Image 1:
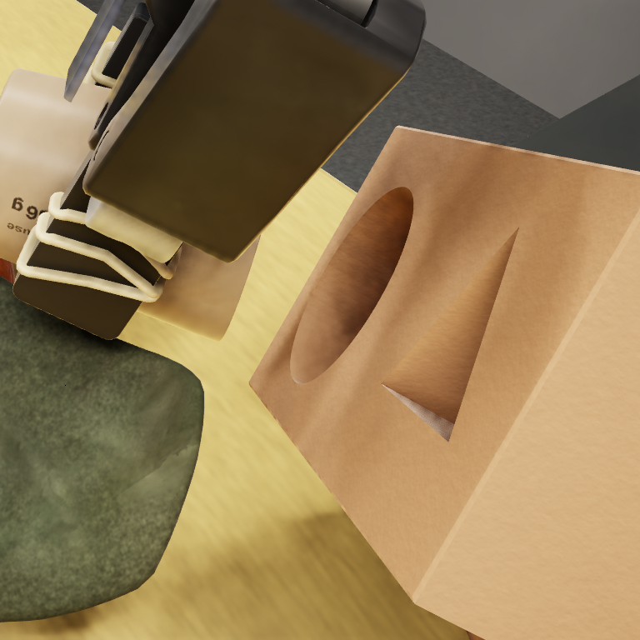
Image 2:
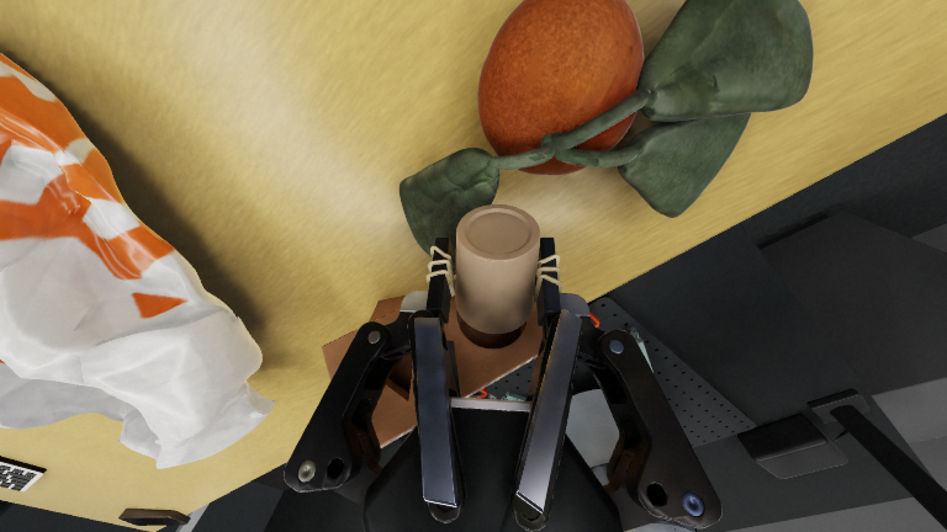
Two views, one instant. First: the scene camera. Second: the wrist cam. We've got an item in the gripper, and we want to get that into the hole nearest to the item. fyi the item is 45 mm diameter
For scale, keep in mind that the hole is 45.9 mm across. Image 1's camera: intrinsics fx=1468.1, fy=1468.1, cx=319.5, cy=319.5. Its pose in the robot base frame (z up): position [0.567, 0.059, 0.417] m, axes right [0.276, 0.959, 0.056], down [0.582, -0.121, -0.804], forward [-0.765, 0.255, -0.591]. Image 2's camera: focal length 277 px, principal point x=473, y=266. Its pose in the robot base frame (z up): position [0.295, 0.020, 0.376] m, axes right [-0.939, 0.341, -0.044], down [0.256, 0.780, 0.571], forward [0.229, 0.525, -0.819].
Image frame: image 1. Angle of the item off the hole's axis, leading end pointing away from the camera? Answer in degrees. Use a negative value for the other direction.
-7
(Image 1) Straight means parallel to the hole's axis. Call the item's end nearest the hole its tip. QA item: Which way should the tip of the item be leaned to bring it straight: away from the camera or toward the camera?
The tip should be leaned 7° away from the camera.
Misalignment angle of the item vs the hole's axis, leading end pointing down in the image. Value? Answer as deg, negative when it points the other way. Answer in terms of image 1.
-13
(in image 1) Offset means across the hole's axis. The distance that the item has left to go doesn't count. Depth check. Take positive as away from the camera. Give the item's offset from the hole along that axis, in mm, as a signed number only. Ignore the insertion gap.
+1
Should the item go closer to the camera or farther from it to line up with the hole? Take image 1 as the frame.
Closer
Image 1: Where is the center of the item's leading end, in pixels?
x=250, y=235
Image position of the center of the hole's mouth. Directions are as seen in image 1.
x=349, y=284
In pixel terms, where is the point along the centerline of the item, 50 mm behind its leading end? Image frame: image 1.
x=8, y=161
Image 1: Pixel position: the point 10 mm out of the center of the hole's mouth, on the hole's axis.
x=308, y=261
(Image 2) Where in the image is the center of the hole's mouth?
x=491, y=312
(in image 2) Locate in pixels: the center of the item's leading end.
x=494, y=298
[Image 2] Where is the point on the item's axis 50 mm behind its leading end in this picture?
x=497, y=235
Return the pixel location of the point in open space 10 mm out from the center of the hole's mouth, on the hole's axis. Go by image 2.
x=492, y=308
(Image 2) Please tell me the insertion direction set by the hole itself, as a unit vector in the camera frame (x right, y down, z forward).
[0.02, 0.43, 0.90]
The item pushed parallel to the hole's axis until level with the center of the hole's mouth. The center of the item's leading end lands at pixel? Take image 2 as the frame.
x=492, y=309
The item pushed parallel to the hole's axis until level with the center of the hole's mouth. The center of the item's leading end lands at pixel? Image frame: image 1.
x=344, y=289
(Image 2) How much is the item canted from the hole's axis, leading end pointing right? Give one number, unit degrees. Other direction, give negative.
+3
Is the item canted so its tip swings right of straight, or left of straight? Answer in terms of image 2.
Right
